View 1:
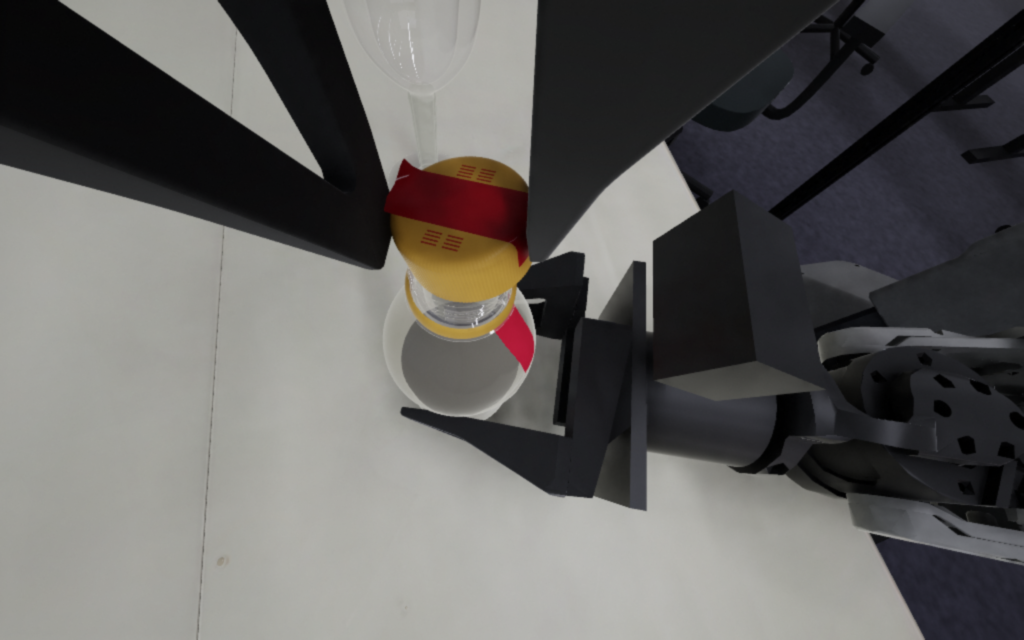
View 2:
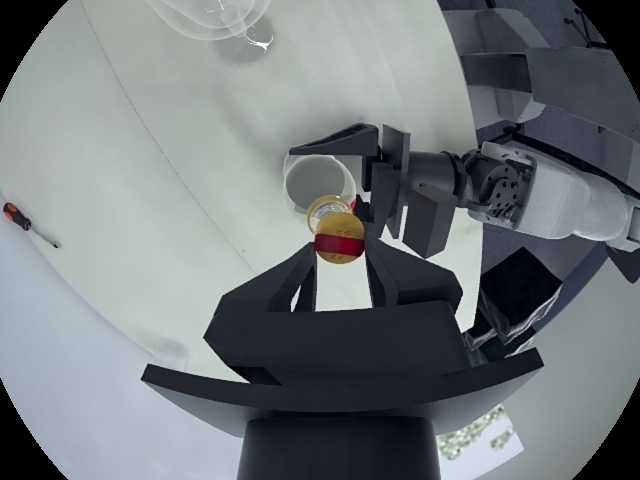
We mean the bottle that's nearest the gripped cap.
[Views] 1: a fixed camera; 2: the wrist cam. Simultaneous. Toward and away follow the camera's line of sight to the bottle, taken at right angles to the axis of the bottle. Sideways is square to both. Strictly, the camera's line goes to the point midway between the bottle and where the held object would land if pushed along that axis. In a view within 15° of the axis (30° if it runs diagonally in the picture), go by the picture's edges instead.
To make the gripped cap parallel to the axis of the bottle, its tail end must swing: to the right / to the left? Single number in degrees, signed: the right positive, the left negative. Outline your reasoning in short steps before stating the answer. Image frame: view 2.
Leading end at (339, 233)
10 mm back along its center line: (339, 242)
If it were straight, that would be at (343, 242)
The difference has a component of 3.7 px to the left
At about 1.75 px/mm, that's 3.7 / 1.75 = 2.1 mm
Its tail end leans asin(2.1 / 10) = 12° that way, so its leading end points to the right
Final answer: 12
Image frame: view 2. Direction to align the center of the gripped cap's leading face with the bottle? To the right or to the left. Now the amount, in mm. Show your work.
Leading end at (339, 233), bottle at (334, 229)
Gap along the axis ≈ 5.5 mm
Pushed straight on, it lands at (337, 228)
Its miss has a component of 3.4 px to the right
Scale that way ≈ 1.6 px/mm
Offset = 3.4 / 1.6 = 2.1 mm
Final answer: 2.1 mm left
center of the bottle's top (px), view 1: (462, 258)
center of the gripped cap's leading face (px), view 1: (471, 245)
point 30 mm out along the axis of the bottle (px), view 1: (464, 157)
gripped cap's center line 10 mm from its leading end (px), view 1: (462, 215)
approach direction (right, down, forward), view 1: [-0.15, 0.38, 0.91]
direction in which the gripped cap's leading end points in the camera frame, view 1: [0.07, 0.40, 0.91]
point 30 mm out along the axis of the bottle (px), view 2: (346, 258)
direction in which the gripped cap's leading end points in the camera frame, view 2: [0.06, -0.56, 0.82]
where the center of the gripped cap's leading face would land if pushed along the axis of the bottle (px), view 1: (471, 258)
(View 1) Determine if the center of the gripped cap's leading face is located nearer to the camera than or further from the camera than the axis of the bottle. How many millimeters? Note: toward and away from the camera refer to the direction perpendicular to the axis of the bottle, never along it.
0.1 mm further
